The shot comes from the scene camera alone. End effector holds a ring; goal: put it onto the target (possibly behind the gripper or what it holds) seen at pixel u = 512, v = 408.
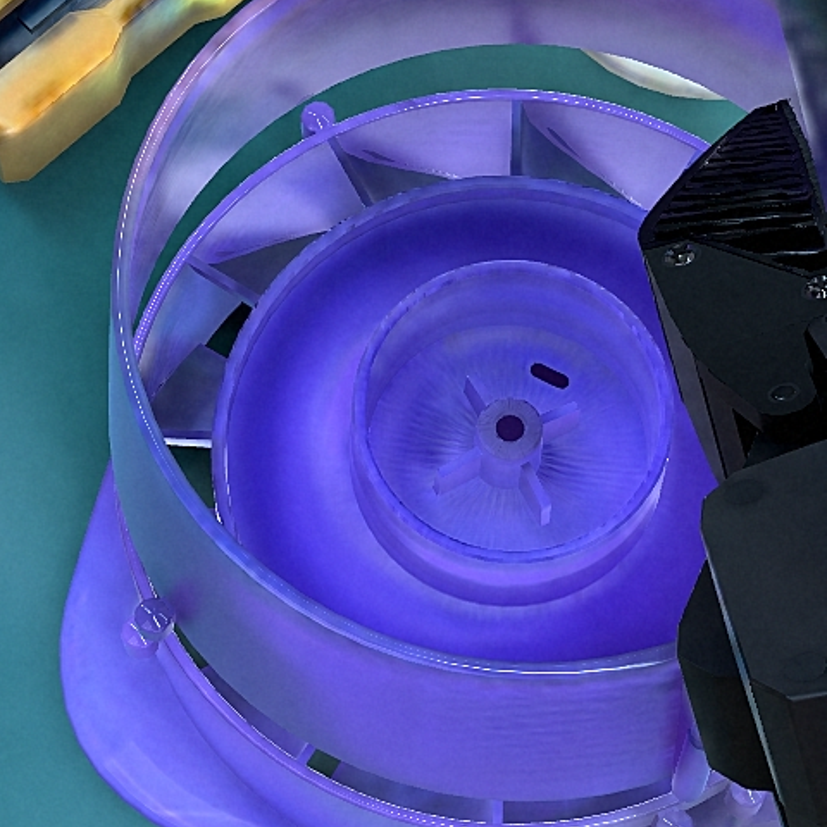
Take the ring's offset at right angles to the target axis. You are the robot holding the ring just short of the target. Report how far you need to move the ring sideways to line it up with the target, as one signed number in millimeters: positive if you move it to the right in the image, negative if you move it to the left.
-0.8 mm

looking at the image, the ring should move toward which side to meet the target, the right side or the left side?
the left side

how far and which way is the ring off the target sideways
0.8 mm right
